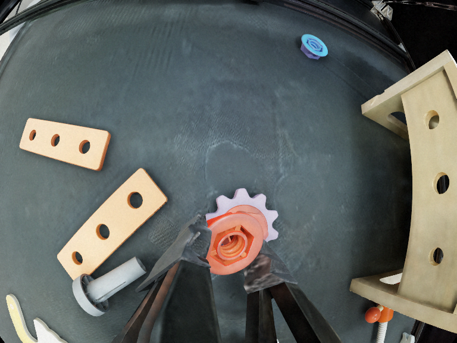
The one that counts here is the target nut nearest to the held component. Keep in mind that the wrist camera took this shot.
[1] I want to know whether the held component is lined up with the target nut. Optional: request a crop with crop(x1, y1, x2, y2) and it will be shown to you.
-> crop(110, 130, 300, 320)
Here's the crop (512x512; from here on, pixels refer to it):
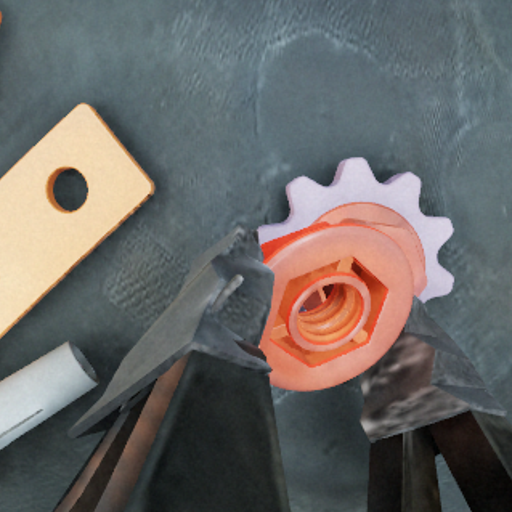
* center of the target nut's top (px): [373, 276]
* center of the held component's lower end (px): [304, 283]
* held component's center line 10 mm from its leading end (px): [326, 308]
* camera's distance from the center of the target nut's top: 12.3 cm
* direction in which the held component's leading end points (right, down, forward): [-0.40, -0.18, 0.90]
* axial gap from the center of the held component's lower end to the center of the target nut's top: 15.4 mm
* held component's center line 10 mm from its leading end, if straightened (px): [312, 293]
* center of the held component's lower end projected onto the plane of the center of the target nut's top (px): [295, 272]

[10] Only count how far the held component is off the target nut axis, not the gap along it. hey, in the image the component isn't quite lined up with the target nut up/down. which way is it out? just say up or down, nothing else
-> up

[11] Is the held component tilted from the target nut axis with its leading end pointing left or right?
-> left

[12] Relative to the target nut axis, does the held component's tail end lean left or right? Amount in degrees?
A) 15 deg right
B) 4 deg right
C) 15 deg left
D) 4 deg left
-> A

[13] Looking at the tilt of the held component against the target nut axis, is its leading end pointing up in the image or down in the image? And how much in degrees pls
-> up, 19 deg
